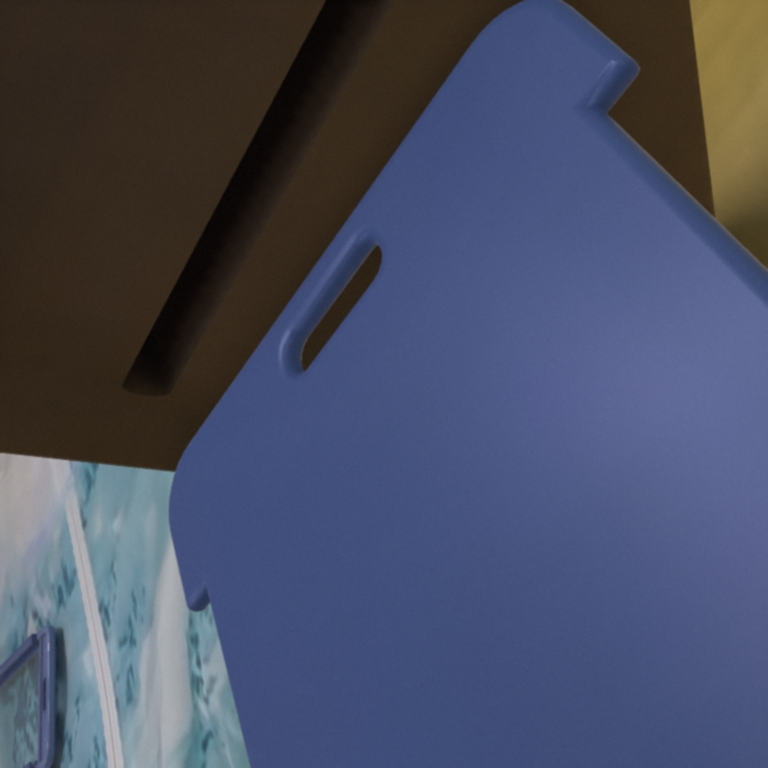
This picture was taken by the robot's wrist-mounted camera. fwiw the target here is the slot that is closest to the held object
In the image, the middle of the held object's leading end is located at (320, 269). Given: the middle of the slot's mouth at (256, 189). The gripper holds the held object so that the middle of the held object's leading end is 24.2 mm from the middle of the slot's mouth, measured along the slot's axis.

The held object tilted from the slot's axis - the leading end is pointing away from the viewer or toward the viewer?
Away

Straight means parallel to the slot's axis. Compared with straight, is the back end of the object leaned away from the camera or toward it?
Toward the camera

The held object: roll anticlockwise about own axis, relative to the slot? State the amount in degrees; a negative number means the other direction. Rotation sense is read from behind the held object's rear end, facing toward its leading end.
-4.3

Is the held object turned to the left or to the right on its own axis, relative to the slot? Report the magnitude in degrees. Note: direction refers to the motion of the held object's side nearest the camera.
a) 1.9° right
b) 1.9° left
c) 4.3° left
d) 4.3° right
d

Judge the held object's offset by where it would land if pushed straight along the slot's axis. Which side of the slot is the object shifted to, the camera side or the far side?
The camera side, 6 mm.

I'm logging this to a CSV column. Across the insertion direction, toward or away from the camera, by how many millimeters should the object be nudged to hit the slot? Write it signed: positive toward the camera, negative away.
-6

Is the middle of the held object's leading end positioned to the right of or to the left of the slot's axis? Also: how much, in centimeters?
0.3 cm right

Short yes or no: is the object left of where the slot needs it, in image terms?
No
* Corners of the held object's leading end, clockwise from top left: (487, 12), (507, 26), (194, 462), (174, 458)
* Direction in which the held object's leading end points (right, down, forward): [-0.33, -0.67, 0.66]
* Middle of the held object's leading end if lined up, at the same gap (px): (314, 315)
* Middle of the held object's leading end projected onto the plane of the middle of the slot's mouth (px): (258, 145)
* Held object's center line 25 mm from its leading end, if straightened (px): (409, 450)
